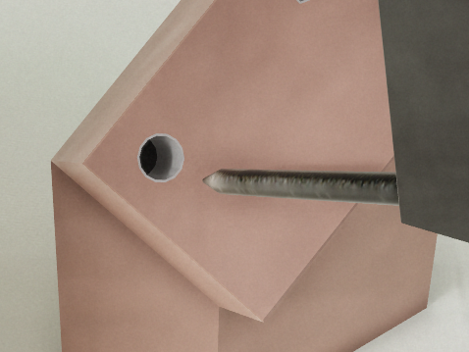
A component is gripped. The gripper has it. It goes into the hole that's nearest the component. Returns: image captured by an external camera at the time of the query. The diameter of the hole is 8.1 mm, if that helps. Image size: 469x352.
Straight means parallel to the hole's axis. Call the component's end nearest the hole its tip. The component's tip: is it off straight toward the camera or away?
Toward, by 2.9°.
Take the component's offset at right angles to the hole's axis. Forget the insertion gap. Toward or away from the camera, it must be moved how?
Toward the camera
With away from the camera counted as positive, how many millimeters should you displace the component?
-7.9 mm
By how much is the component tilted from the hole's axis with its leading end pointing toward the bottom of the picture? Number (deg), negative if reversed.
1.4
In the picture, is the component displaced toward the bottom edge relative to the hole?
Yes
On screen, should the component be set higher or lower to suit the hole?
higher
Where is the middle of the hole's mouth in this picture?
[160, 158]
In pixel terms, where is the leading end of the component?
[204, 180]
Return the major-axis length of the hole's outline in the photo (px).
44 px
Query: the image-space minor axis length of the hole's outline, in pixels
42 px
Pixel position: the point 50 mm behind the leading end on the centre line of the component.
[339, 186]
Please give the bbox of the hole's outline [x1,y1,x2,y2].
[139, 135, 181, 179]
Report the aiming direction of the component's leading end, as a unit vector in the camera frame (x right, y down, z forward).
[-0.30, -0.11, 0.95]
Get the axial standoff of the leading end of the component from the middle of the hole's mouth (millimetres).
2.5 mm
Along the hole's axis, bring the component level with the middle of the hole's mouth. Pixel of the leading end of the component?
[200, 180]
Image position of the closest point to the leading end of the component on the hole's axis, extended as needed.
[165, 158]
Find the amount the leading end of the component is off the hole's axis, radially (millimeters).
8.6 mm
